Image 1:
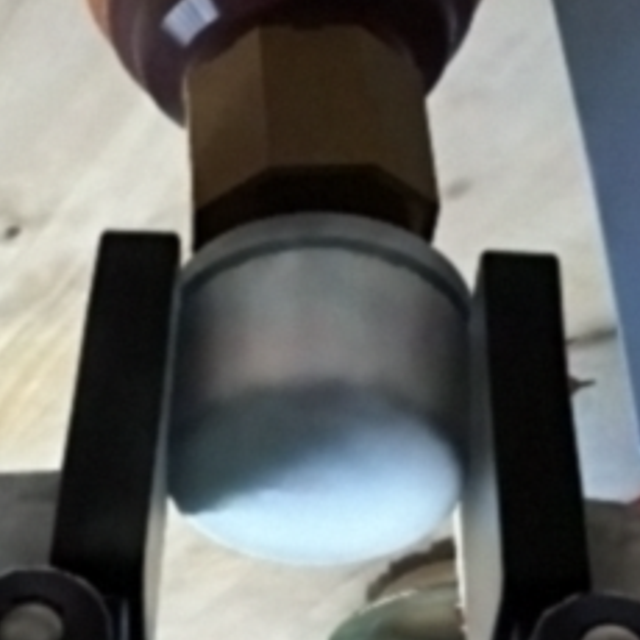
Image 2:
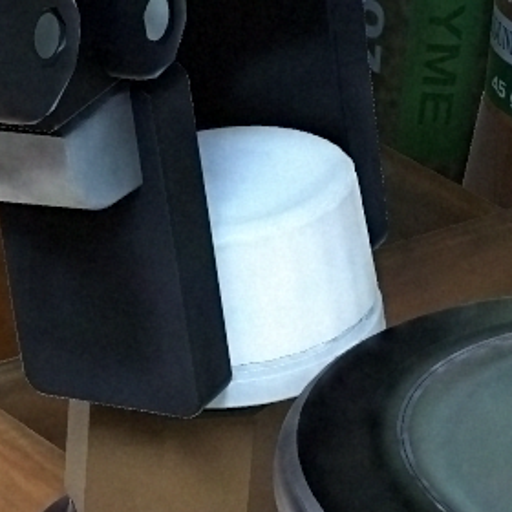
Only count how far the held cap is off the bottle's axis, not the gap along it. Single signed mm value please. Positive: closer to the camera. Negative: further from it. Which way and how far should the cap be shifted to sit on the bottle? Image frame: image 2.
-2.8
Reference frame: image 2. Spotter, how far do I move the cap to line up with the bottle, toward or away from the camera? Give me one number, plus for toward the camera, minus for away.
-2.8 mm
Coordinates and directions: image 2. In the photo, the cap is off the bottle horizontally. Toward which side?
The right side
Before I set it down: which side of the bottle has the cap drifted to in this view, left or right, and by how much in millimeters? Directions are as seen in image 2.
Right, 6.1 millimeters
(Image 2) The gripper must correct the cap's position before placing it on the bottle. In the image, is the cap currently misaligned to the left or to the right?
To the right
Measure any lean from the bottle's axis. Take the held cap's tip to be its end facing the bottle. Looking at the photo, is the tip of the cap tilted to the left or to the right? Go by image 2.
To the right.
